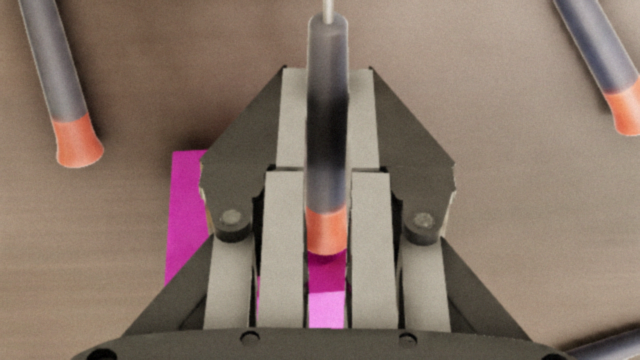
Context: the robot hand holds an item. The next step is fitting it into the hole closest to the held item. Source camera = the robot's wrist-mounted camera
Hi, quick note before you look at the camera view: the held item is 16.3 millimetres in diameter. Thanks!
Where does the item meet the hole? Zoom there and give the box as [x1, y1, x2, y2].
[240, 60, 490, 310]
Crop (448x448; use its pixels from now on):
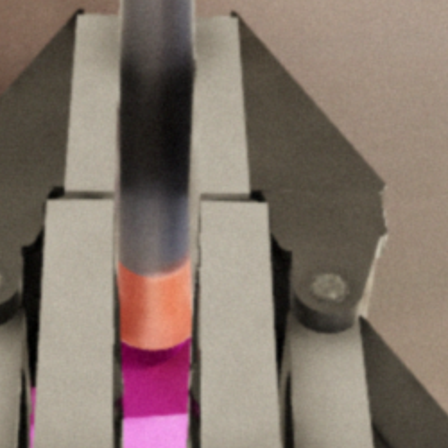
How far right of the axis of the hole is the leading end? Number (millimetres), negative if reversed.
3.3
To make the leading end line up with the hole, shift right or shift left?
Left
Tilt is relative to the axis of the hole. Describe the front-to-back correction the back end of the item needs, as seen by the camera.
Leaning away from the camera
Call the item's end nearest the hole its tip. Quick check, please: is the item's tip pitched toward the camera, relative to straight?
No
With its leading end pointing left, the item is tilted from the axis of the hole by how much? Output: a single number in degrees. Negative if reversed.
-1
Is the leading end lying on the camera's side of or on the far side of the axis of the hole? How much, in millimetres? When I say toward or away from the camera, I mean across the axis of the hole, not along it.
Far side, 0.5 mm
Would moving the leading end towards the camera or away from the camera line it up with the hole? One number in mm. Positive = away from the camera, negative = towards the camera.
-0.5
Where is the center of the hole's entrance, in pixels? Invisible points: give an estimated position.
[133, 331]
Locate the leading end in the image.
[153, 313]
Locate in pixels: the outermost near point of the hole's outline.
[132, 369]
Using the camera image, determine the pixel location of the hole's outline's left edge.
[80, 330]
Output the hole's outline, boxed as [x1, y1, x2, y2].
[80, 296, 186, 369]
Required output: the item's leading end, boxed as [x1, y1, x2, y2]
[104, 275, 201, 352]
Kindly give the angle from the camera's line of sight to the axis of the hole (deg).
46°
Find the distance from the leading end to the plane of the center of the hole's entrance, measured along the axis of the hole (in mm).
3.9 mm
